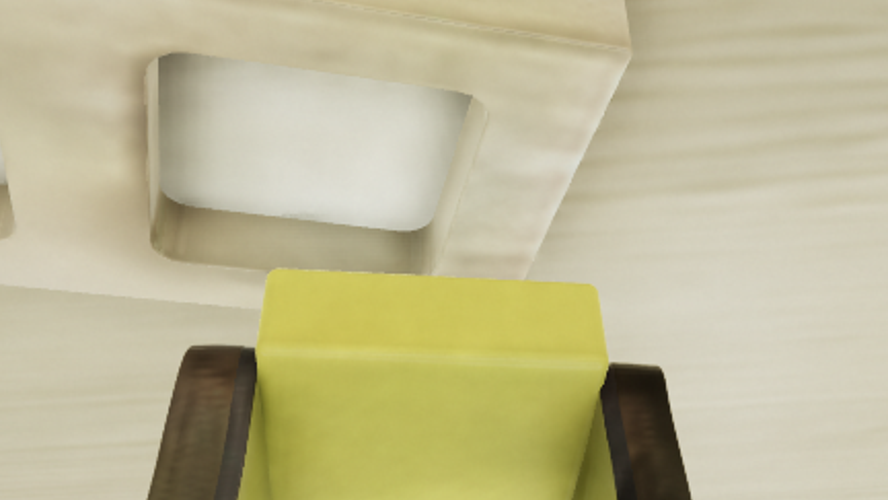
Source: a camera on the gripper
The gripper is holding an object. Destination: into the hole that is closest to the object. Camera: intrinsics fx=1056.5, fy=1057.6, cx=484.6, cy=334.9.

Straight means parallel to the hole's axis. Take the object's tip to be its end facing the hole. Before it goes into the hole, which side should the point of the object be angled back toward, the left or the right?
It should be angled back toward the left.
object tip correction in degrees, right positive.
-1.7
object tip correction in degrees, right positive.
-1.7
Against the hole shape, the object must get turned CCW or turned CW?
CW
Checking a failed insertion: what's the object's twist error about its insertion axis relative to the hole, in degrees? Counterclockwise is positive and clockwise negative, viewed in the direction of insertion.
8.0°
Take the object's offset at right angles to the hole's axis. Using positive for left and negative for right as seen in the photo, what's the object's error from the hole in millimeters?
-13.4 mm
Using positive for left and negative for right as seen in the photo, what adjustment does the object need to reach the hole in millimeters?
+13.4 mm
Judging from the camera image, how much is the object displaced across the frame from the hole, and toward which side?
13.4 mm toward the right
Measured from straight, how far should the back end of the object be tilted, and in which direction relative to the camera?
11.5°, away from the camera
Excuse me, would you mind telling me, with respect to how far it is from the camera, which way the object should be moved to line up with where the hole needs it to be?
Nearer the camera
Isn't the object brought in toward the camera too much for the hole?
No
